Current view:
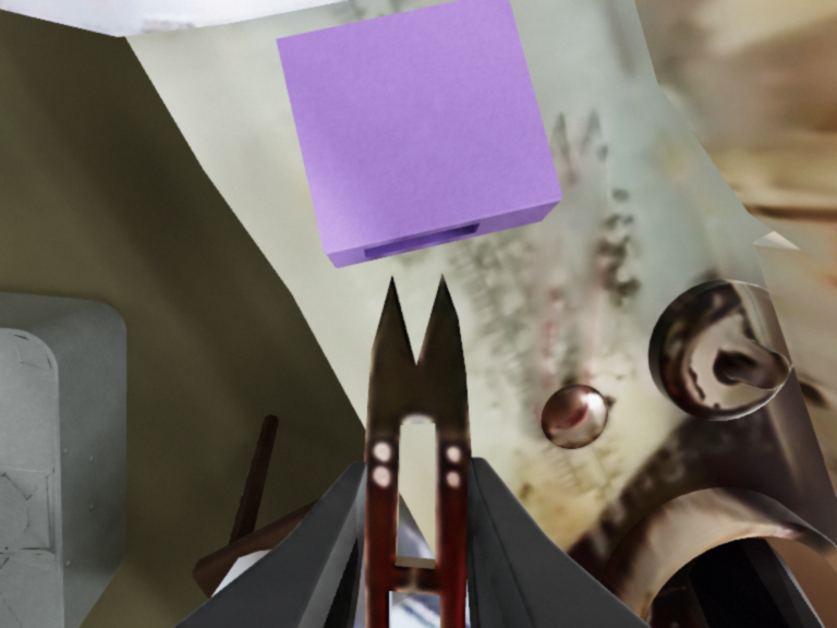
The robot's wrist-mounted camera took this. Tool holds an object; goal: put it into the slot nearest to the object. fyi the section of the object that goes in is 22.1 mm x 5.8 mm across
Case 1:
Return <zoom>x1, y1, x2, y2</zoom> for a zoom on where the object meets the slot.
<zoom>210, 158, 680, 628</zoom>
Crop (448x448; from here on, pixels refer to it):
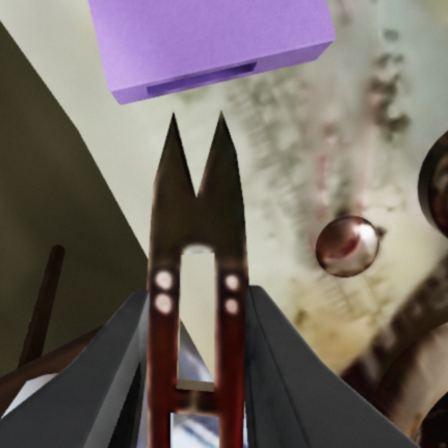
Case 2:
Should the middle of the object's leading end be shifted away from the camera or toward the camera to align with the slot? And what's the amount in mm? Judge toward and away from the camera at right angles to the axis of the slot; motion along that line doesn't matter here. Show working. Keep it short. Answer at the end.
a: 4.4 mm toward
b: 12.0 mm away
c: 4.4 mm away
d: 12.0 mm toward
Leading end at (198, 111), slot at (201, 78)
Gap along the axis ≈ 4.7 mm
Pushed straight in, it lands at (193, 92)
Its miss has a component of 11.4 px away from the camera
Scale that way ≈ 0.95 px/mm
Offset = 11.4 / 0.95 = 12.0 mm
Answer: d
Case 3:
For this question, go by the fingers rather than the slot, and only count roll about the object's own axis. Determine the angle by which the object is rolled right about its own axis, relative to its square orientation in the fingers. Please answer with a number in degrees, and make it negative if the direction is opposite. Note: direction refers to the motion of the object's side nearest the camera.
-2
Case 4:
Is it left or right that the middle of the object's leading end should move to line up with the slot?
right
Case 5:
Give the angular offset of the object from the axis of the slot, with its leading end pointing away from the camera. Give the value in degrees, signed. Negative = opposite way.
+2
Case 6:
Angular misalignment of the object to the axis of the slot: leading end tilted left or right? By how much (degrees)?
right, 14°
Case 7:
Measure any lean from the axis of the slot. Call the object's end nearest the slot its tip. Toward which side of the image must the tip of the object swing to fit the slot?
Left
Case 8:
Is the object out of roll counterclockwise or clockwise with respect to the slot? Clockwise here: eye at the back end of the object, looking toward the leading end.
counterclockwise
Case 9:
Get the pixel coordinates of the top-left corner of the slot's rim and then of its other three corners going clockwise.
(145, 87), (257, 61), (252, 71), (148, 95)
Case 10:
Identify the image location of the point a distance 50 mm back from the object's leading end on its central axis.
(196, 329)
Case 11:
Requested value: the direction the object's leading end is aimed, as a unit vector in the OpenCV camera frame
[0.01, -0.99, 0.12]
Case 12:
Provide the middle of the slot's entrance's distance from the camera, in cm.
10.4 cm
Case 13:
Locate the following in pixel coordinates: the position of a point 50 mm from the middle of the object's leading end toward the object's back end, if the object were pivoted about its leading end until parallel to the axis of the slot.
(249, 322)
